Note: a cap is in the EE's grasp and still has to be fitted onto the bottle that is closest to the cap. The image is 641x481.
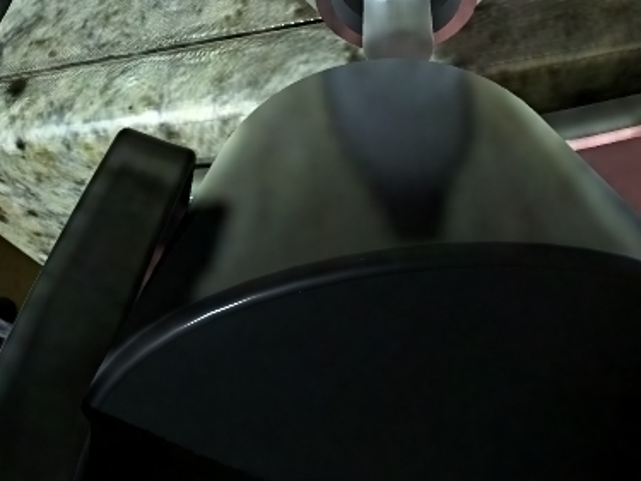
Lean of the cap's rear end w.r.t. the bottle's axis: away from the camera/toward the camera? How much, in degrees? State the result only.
Toward, 37°
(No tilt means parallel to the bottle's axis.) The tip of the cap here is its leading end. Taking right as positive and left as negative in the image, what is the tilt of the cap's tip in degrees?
-3°
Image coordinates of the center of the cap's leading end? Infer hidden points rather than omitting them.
x=394, y=248
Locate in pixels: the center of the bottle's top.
x=398, y=55
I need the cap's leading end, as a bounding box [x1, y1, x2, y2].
[200, 57, 580, 391]
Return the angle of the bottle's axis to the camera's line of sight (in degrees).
48°
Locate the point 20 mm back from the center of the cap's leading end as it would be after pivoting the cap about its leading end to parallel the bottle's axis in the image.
x=401, y=396
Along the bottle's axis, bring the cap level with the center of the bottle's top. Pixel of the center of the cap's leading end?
x=387, y=54
